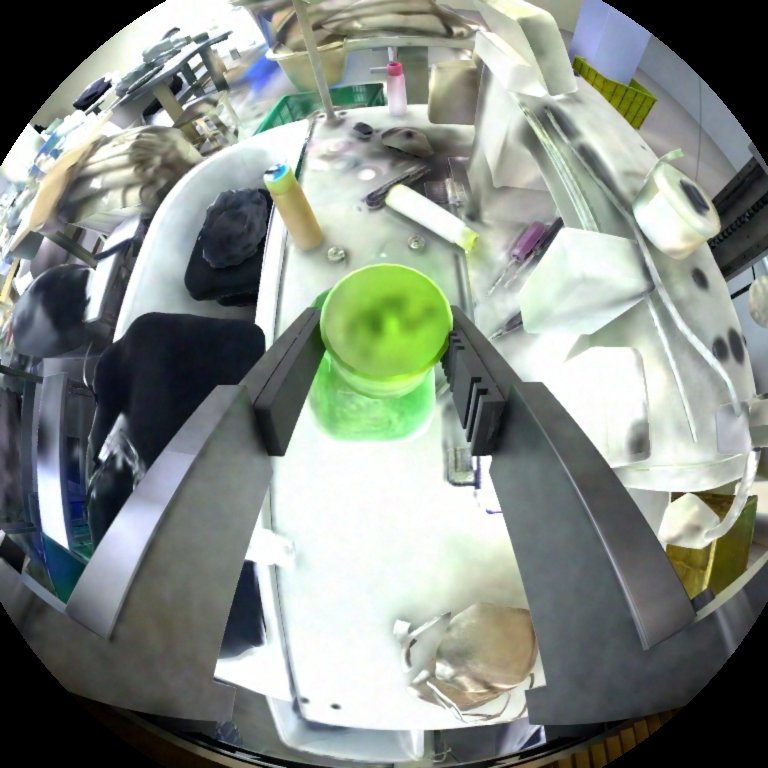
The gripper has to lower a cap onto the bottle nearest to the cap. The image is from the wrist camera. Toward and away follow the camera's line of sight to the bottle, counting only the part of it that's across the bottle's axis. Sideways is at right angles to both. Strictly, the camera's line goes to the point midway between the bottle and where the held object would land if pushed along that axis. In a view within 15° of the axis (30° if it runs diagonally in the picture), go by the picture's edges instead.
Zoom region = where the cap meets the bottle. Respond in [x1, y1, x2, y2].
[280, 210, 550, 480]
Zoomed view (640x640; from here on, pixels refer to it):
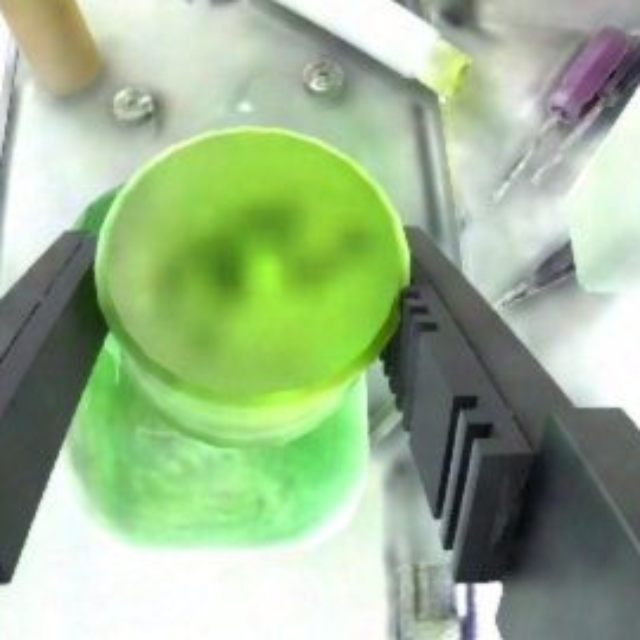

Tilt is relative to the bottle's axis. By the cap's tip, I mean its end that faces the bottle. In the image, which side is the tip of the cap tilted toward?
Left

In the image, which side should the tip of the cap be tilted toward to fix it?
Right

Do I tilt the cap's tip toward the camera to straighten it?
Yes.

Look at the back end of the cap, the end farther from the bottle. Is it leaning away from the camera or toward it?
Toward it

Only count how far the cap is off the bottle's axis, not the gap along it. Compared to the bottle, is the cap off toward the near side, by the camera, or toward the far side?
Toward the near side, 20 mm.

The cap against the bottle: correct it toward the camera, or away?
away

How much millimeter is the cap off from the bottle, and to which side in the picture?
9 mm to the right

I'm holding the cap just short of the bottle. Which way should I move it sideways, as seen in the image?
Left.

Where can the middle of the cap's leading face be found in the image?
(242, 326)

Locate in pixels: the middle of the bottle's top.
(146, 252)

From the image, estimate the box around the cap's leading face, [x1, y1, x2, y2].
[119, 214, 366, 451]

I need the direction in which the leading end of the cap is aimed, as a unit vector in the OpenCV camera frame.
[0.02, 0.17, 0.99]

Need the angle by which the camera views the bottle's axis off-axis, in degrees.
26.7°

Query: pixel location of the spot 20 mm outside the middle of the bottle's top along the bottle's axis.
(115, 195)

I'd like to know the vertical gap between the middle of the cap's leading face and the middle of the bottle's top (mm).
4 mm

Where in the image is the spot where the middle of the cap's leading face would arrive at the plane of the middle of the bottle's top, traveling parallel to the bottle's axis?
(244, 334)
